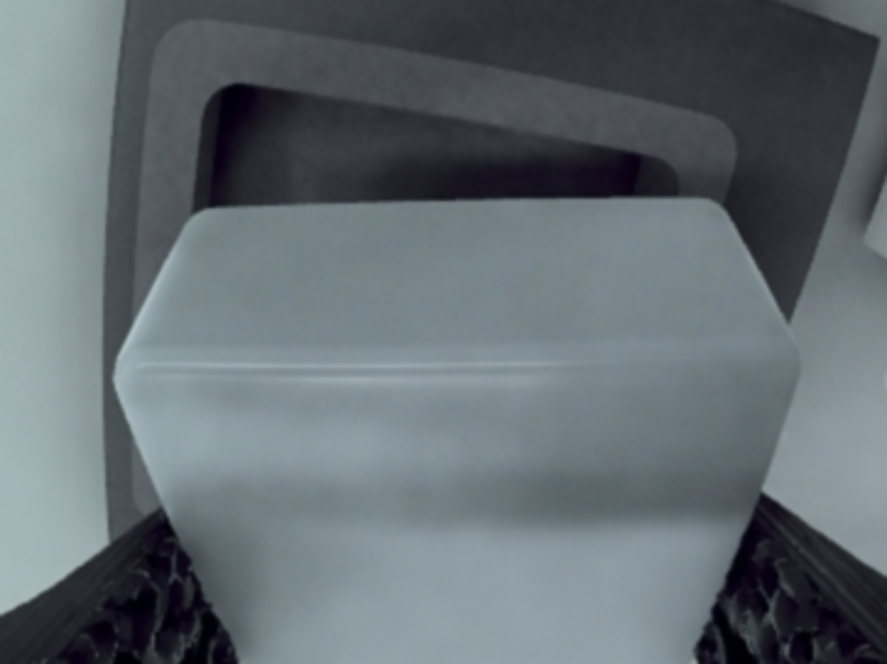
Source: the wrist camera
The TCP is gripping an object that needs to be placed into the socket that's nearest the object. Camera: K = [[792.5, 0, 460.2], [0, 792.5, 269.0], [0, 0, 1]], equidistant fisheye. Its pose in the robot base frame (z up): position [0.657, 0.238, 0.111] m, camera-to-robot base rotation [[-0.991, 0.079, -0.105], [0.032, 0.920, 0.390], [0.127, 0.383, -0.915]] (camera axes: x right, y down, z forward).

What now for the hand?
Tilt the object's back end 8° to the right and 10° nearer to the camera, pivoting on its leading end. Turn it 14° clockwise, as seen from its back end. Move the object 4.3 mm to the left and 5.7 mm nearer to the camera. Then slide it straight in.

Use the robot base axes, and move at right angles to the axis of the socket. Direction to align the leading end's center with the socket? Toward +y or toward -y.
-y

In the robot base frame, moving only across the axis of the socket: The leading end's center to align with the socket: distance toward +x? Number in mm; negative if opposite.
4.9

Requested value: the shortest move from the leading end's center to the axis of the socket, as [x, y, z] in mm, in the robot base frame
[4.9, -5.1, 0.0]

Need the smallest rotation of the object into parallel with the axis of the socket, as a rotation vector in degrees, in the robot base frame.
[11, -7, 0]

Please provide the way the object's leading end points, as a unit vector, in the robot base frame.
[-0.12, -0.19, -0.97]

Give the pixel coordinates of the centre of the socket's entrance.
(412, 343)

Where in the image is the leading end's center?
(460, 410)

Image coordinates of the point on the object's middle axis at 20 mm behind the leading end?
(462, 540)

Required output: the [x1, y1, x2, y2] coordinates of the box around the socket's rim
[176, 78, 687, 531]

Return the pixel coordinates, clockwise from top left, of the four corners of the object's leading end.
(175, 208), (736, 196), (659, 540), (270, 548)

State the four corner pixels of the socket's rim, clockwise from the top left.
(206, 78), (687, 163), (567, 531), (176, 493)

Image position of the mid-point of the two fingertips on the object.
(463, 510)

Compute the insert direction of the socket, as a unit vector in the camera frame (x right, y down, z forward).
[-0.13, -0.38, 0.91]

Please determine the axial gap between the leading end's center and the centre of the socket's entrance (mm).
9.1 mm

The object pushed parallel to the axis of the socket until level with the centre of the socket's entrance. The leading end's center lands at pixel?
(452, 373)

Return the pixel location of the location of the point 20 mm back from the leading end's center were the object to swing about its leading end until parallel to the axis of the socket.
(485, 514)
